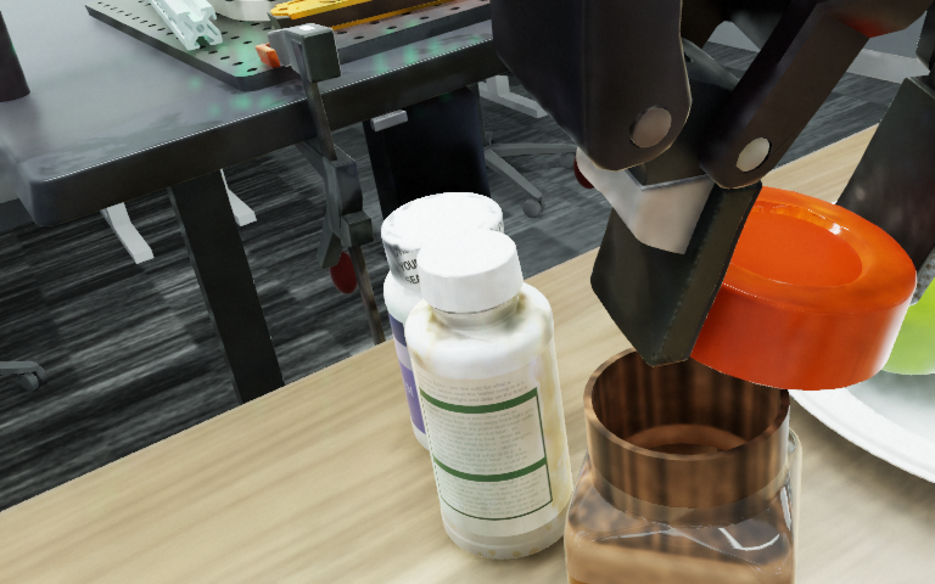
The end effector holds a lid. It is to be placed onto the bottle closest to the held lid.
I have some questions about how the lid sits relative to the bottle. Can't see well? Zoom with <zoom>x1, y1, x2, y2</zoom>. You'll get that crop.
<zoom>415, 64, 935, 584</zoom>
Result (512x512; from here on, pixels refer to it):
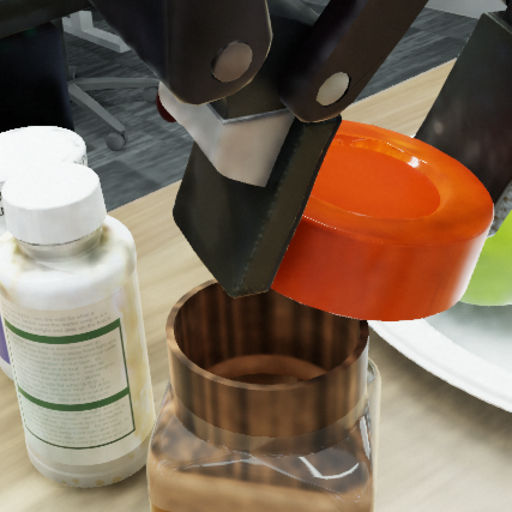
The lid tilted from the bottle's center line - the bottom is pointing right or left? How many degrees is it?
Left, 14°
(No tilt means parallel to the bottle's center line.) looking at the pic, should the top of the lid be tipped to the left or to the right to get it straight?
left
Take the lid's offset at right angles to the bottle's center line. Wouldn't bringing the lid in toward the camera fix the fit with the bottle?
Yes
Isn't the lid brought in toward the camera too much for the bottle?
No
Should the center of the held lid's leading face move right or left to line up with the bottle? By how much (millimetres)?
Left, 14 mm
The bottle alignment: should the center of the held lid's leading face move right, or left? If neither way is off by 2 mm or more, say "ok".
Left
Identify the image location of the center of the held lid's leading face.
[340, 244]
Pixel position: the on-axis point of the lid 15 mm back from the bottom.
[362, 174]
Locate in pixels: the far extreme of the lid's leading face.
[335, 185]
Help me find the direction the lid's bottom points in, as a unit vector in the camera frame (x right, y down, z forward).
[-0.09, 0.83, 0.55]
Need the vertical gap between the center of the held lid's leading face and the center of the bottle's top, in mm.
14 mm
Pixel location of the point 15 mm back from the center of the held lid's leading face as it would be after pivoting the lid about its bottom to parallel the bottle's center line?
[341, 172]
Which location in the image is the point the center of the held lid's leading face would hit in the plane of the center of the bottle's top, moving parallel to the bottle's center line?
[338, 307]
